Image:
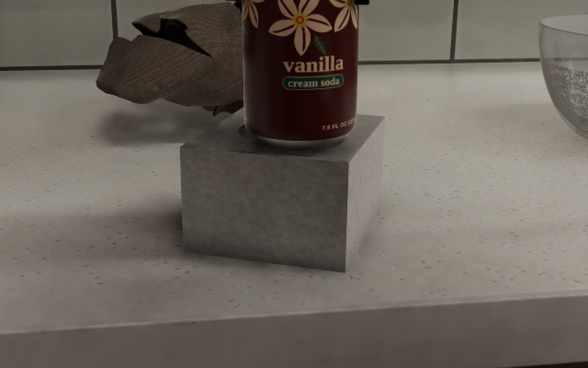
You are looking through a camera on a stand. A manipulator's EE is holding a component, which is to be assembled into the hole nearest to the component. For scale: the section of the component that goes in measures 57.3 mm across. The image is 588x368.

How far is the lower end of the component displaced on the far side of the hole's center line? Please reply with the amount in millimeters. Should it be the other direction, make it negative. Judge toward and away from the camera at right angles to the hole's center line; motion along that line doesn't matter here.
-22.3

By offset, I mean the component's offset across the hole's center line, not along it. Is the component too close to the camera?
Yes.

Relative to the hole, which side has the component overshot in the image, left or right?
Right

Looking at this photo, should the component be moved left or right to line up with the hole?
It should be moved left.
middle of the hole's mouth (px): (291, 130)
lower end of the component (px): (300, 138)
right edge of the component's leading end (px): (345, 139)
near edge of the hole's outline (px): (291, 144)
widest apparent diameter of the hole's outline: 107 px
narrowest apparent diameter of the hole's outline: 27 px
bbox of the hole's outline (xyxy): [238, 118, 345, 144]
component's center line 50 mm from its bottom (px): (300, 41)
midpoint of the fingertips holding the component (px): (299, 3)
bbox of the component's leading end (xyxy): [254, 127, 345, 151]
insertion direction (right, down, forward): [-0.01, 0.95, 0.31]
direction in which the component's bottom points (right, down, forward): [0.00, 0.95, 0.32]
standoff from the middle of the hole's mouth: 1.4 mm
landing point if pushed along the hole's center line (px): (300, 141)
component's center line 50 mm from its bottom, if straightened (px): (301, 41)
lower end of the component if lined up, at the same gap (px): (291, 128)
